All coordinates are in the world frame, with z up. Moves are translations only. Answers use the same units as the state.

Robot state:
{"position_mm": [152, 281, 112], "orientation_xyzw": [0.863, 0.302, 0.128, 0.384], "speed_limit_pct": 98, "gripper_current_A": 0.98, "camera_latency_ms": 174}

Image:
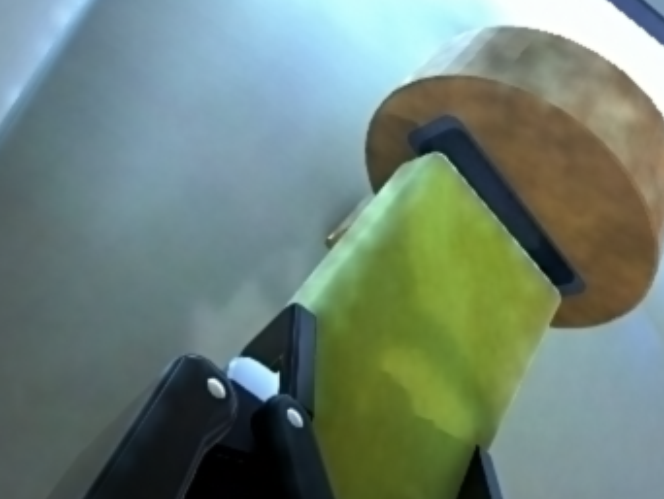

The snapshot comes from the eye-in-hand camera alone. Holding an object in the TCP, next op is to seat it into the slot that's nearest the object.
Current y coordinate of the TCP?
281 mm
